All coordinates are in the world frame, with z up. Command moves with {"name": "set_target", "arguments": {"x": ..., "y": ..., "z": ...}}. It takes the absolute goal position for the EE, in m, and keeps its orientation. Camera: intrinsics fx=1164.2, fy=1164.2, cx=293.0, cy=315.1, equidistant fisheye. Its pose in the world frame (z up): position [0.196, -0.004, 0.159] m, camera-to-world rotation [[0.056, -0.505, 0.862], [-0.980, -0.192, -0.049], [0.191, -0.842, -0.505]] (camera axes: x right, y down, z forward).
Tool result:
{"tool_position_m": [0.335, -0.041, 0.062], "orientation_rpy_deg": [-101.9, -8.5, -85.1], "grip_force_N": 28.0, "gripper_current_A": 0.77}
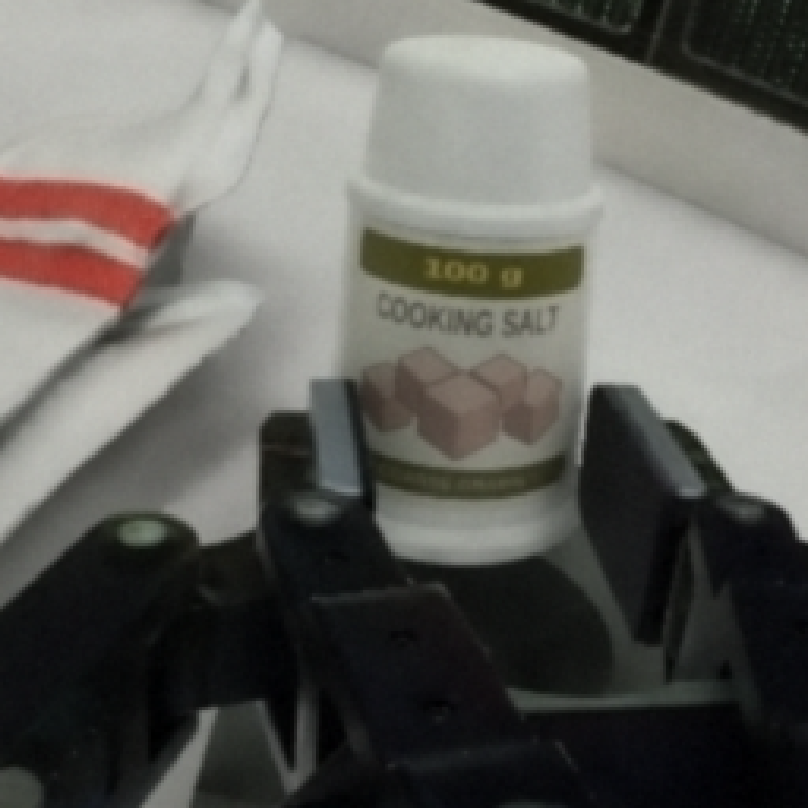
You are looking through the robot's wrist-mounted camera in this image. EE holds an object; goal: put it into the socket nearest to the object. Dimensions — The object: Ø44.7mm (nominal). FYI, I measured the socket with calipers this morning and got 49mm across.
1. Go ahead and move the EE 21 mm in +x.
{"name": "set_target", "arguments": {"x": 0.356, "y": -0.041, "z": 0.062}}
